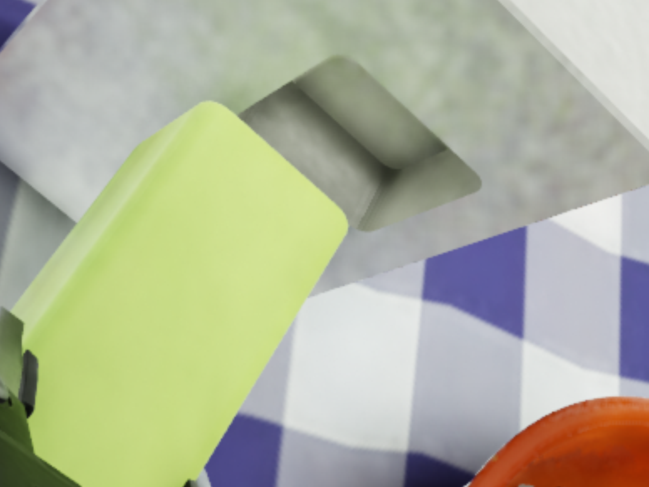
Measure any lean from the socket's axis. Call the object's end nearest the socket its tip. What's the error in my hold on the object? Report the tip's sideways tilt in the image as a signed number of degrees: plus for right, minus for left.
3°
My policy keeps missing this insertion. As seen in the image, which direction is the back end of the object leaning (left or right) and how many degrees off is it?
Left, 3 degrees
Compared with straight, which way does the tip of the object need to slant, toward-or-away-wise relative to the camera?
Away from the camera
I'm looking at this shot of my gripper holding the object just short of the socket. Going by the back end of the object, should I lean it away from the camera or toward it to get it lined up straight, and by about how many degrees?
Toward the camera, 5°
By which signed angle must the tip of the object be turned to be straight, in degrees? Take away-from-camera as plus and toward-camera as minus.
+5°
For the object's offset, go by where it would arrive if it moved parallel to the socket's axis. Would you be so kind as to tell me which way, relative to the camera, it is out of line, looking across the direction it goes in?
Away from the camera
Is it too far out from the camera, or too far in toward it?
Too far out from the camera, 9.9 mm.
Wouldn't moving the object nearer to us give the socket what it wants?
Yes
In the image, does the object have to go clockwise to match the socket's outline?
Yes.
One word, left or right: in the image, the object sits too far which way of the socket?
left
